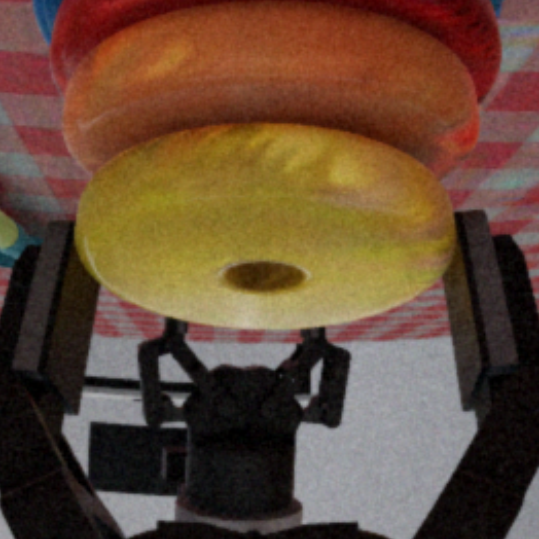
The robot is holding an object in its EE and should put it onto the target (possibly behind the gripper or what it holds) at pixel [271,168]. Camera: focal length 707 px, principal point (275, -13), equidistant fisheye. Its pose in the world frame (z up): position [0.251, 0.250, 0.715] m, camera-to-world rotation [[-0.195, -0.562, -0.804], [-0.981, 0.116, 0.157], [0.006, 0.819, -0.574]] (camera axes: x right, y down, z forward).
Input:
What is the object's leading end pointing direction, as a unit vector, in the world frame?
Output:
[-0.18, 0.03, -0.98]

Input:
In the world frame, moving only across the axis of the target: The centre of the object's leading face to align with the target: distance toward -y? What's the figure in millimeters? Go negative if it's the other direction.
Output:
2.4

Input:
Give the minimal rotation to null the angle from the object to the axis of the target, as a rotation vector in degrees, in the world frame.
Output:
[-2, -10, 0]

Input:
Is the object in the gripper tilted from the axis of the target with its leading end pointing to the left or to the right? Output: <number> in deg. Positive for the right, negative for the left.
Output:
1

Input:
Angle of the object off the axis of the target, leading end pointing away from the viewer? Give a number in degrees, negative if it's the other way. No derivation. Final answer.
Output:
10

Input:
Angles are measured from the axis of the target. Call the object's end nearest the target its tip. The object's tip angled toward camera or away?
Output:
away

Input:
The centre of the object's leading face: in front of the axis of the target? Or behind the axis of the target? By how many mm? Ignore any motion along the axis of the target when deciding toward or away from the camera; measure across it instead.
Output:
6.0 mm behind

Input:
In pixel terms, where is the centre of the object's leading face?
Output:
(265, 216)

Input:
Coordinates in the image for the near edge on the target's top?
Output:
(272, 74)

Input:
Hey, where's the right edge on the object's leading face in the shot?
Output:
(440, 213)

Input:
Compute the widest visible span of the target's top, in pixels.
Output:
404

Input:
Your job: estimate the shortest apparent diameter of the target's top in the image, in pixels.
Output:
147

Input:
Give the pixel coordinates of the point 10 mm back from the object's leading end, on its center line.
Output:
(265, 259)

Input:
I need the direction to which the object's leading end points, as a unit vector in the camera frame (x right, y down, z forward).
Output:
[0.00, -0.70, 0.71]

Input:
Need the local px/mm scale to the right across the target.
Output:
4.8

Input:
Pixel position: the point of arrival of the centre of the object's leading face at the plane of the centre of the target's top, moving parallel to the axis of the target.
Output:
(265, 178)
